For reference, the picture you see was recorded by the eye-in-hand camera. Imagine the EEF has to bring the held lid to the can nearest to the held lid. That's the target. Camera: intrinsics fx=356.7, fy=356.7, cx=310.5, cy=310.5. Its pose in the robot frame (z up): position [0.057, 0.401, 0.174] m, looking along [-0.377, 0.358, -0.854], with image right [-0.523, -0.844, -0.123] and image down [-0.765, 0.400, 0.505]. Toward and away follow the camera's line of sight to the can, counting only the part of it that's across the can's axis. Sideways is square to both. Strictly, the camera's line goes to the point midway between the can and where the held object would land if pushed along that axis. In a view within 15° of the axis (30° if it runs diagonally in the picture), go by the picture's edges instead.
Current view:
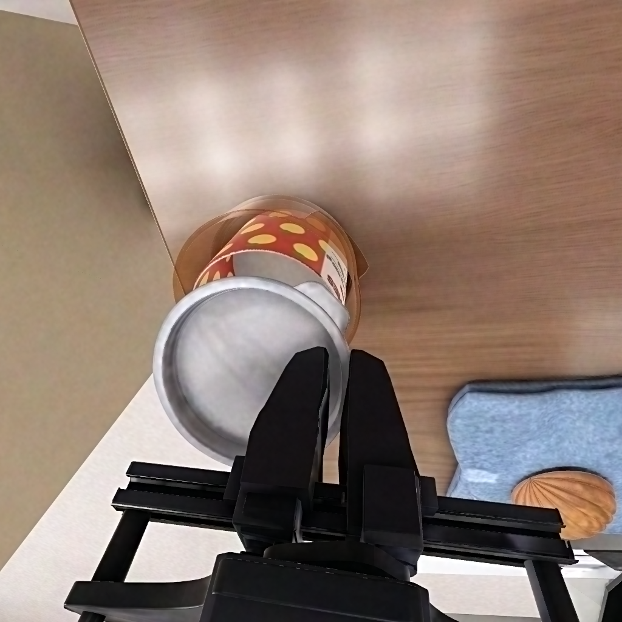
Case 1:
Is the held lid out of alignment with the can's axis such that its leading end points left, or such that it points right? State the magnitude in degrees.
Right, 7°

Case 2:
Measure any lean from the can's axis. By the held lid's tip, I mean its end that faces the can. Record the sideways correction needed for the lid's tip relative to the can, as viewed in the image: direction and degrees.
Left, 7°

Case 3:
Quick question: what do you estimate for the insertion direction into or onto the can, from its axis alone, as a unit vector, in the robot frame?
[0.00, 0.00, -1.00]

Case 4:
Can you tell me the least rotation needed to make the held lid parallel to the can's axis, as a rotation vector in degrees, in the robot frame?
[-9, -15, 0]

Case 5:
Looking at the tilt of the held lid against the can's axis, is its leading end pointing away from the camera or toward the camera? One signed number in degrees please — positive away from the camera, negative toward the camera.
+17

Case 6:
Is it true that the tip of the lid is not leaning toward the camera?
Yes

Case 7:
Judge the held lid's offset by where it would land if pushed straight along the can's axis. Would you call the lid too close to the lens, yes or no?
No

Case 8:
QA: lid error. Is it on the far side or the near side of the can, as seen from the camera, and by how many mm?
Far side, 3 mm

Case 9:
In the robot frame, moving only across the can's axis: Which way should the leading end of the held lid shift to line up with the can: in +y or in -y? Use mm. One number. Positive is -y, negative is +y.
0

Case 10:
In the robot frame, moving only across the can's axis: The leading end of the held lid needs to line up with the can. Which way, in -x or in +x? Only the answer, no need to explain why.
+x
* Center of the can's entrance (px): [264, 322]
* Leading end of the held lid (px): [257, 370]
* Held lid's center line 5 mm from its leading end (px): [253, 376]
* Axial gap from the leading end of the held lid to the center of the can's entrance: 24 mm
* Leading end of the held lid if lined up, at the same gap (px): [248, 360]
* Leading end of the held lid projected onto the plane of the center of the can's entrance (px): [272, 331]
